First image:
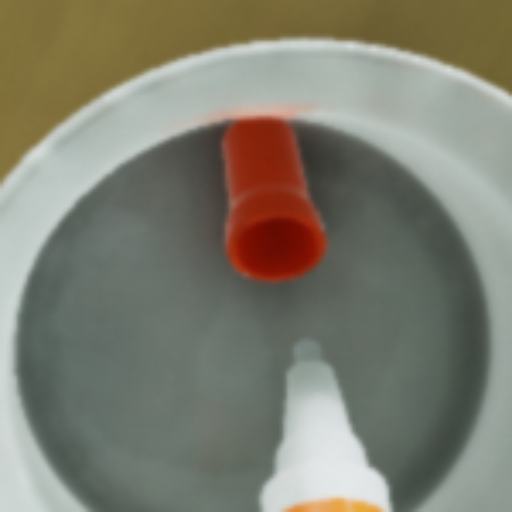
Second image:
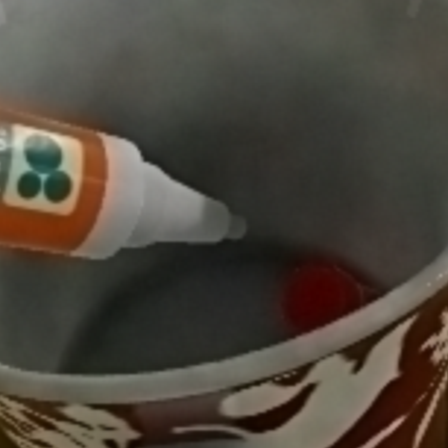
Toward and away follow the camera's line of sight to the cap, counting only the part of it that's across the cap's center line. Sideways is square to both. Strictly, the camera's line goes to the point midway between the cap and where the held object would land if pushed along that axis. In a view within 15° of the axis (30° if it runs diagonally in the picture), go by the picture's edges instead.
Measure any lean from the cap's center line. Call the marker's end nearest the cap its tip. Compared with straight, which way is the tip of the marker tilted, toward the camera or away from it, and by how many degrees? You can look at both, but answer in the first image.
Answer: Toward the camera, 6°
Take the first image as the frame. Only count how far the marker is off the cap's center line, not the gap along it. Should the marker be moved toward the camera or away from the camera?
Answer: away from the camera
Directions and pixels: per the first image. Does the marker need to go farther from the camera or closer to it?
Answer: Farther from the camera, by 8.7 mm.
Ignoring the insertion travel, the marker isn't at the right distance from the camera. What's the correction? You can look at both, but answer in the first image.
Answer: Move it farther from the camera.
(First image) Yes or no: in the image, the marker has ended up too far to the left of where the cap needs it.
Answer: No
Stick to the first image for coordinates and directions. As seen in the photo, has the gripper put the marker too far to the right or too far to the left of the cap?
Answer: It has put it too far to the right.
